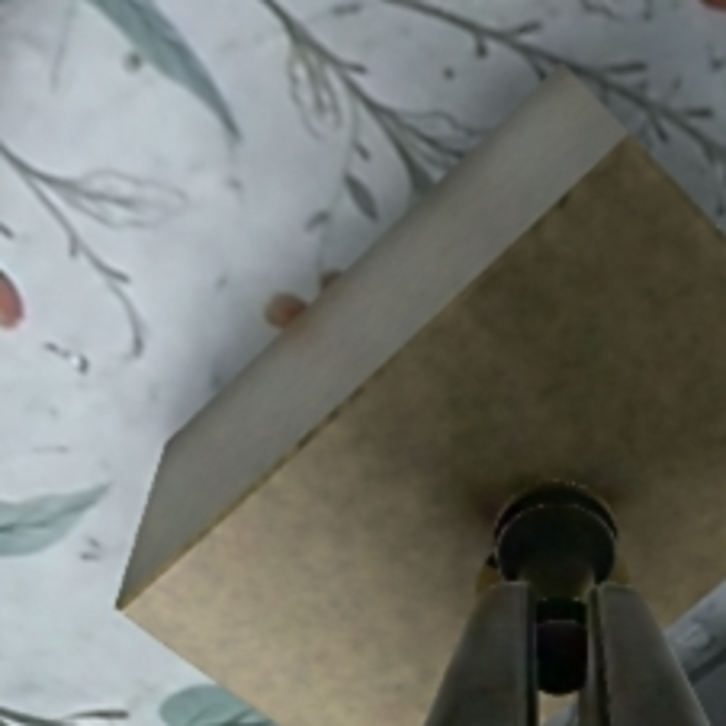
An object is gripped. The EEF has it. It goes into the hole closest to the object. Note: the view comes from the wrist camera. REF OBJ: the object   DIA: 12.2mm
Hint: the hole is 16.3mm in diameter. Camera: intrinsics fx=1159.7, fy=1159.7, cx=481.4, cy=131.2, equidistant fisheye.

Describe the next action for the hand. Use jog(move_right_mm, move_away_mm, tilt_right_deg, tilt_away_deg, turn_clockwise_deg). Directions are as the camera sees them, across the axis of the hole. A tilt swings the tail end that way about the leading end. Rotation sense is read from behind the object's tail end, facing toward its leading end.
jog(-1.8, 7.7, 7, 3, 0)
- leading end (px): (555, 531)
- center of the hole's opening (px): (553, 589)
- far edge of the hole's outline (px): (569, 646)
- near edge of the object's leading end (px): (542, 480)
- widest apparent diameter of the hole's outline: 157 px
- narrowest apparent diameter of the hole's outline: 122 px
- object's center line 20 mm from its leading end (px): (558, 653)
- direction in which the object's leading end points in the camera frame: [0.04, -0.22, 0.98]
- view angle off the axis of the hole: 37°
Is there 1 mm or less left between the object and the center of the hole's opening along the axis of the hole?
yes
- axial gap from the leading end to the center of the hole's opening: 0.8 mm
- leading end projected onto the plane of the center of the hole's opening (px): (554, 526)
